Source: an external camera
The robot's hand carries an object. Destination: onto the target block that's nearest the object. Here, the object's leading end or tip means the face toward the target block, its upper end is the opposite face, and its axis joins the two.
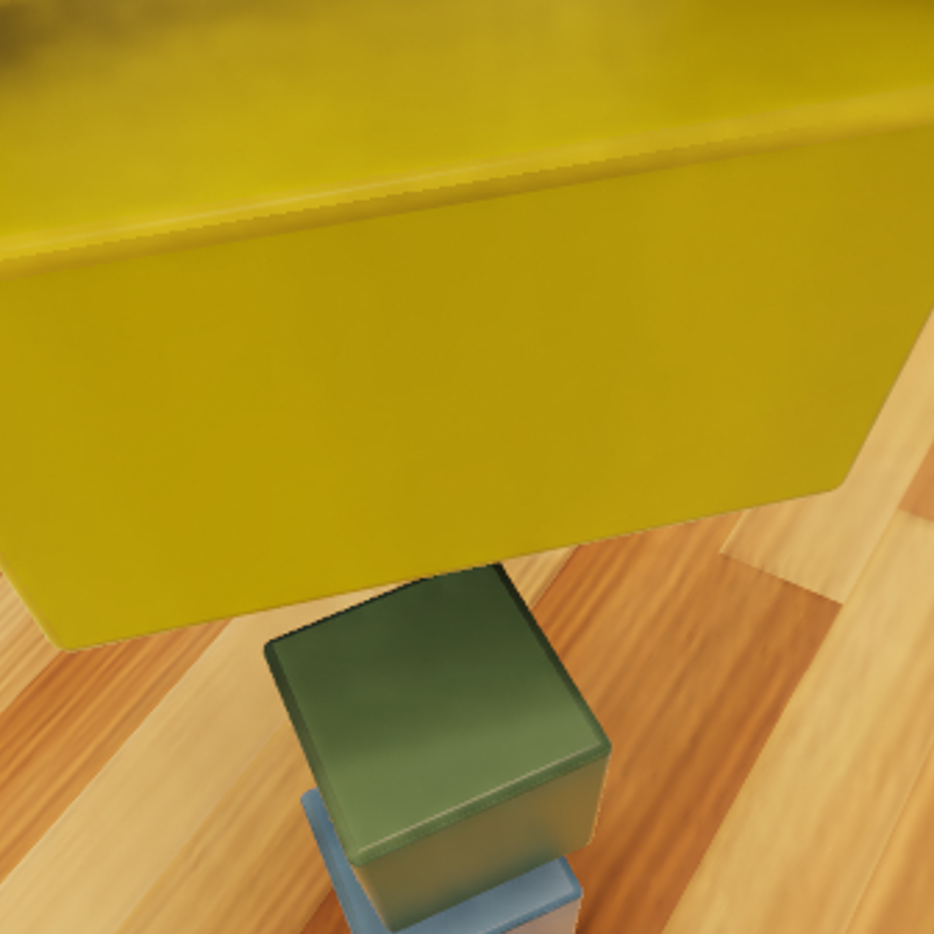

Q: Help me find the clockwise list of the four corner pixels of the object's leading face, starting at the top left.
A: (48, 398), (698, 280), (846, 495), (56, 662)

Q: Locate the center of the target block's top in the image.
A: (426, 690)

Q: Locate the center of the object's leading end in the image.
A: (423, 444)

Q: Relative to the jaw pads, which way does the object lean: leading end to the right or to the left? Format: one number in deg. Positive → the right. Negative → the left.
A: 0

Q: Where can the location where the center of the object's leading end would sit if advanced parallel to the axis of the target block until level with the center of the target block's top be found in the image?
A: (448, 629)

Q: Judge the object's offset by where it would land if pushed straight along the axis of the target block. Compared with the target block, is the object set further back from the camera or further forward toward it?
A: Further back

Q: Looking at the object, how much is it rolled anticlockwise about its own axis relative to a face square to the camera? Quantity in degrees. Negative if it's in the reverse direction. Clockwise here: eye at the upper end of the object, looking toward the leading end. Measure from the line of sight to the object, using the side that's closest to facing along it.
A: +12

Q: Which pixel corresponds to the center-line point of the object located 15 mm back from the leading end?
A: (415, 270)

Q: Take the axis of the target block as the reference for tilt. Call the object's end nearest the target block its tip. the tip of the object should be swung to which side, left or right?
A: right

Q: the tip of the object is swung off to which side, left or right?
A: left

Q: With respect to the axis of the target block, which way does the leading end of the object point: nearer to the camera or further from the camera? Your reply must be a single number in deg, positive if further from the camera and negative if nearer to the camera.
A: -3

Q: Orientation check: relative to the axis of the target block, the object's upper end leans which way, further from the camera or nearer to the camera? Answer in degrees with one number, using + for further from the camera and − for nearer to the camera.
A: +3

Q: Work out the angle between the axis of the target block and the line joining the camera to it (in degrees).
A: 30

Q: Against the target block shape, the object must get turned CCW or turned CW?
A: CCW

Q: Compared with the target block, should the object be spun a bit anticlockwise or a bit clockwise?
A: anticlockwise

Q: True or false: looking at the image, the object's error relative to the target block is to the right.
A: True

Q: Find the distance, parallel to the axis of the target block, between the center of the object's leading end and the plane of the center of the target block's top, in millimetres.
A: 27.7 mm

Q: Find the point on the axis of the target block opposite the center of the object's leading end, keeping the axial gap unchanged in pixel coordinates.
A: (393, 517)
